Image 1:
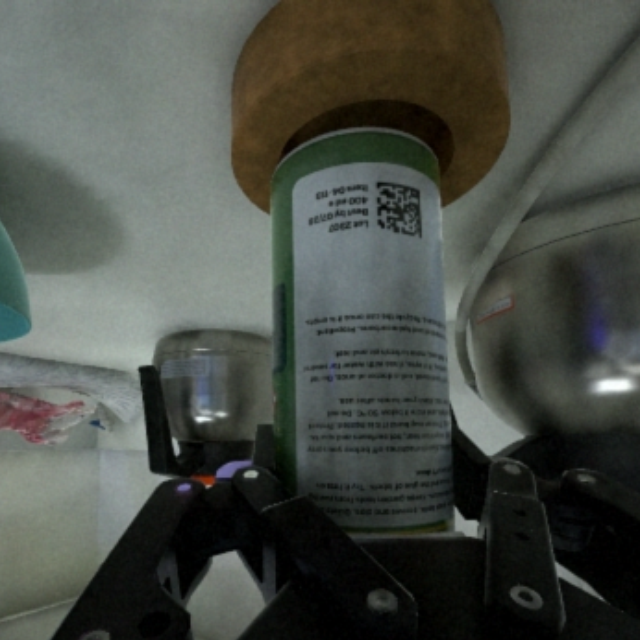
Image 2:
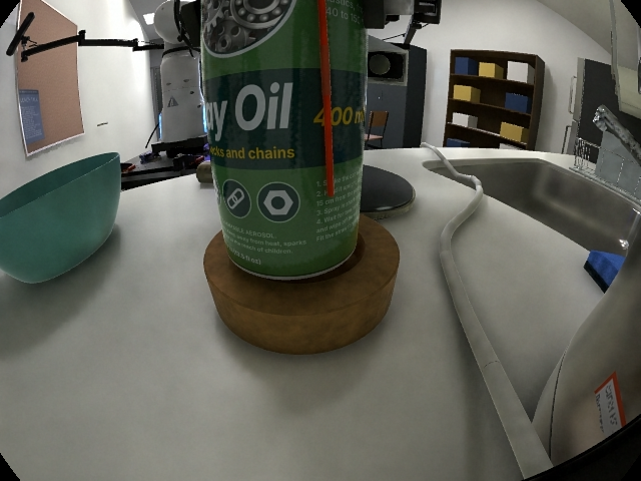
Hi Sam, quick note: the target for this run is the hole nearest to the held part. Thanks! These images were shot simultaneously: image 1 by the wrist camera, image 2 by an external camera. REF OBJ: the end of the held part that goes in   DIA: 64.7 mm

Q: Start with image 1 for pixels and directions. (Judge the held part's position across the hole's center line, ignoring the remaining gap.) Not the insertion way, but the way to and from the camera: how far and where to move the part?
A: 3 mm closer to the camera

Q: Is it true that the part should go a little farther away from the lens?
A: No

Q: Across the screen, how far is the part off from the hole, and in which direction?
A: 4 mm to the left
